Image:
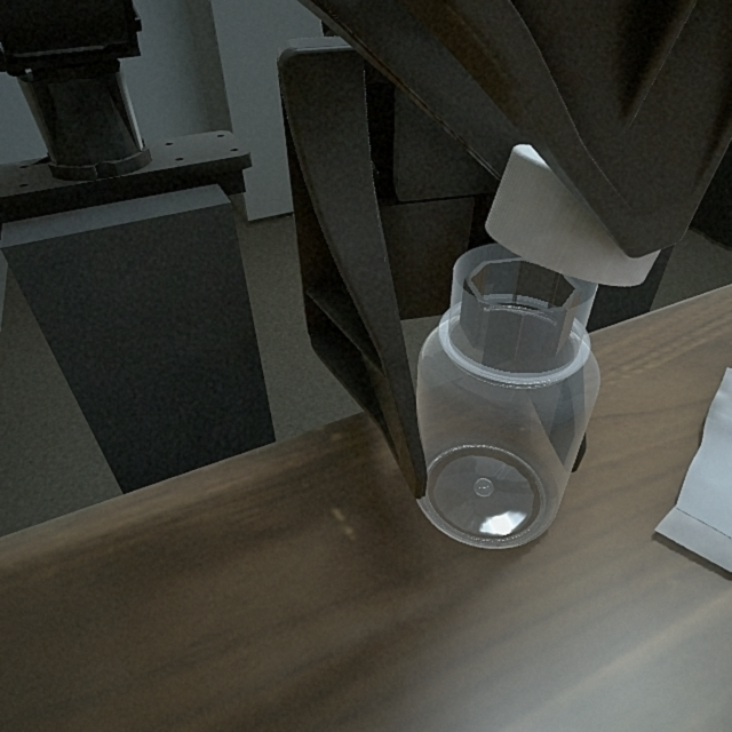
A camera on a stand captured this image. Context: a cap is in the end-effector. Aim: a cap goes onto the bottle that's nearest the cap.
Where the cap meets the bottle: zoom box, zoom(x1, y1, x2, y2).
zoom(442, 110, 732, 400)
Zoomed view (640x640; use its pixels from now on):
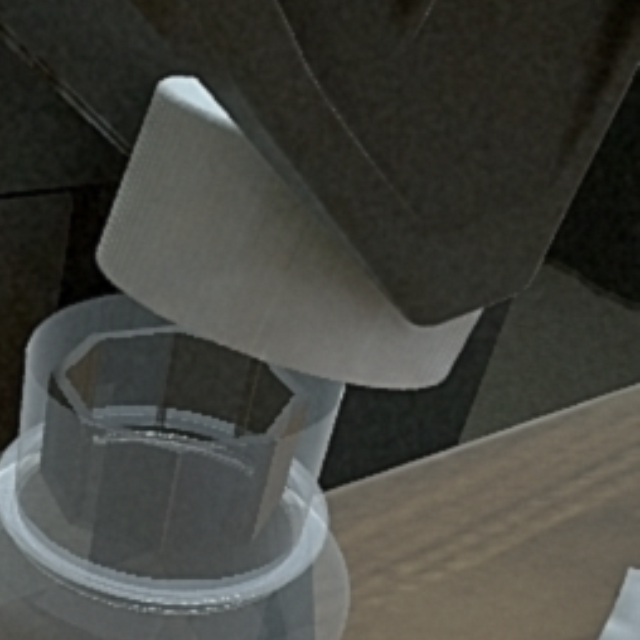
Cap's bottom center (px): (267, 307)
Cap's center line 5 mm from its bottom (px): (287, 261)
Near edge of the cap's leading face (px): (268, 363)
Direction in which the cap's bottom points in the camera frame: [-0.23, 0.82, 0.53]
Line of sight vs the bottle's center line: 60°
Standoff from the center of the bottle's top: 6.4 mm
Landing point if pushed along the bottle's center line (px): (254, 361)
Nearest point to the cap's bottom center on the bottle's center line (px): (188, 328)
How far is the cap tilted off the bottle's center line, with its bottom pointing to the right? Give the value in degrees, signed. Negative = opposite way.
-11
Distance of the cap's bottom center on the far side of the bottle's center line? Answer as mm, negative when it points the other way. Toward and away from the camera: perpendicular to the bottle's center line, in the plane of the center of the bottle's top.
7.1
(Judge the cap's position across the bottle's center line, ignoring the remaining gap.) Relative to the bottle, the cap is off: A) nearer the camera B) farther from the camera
B
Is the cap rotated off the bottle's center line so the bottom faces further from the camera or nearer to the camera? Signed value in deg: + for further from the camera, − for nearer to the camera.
-11
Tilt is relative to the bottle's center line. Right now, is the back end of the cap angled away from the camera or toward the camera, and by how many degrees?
Away from the camera, 11 degrees
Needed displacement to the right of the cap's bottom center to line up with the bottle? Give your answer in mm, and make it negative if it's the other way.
-7.2
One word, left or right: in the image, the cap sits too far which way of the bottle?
right
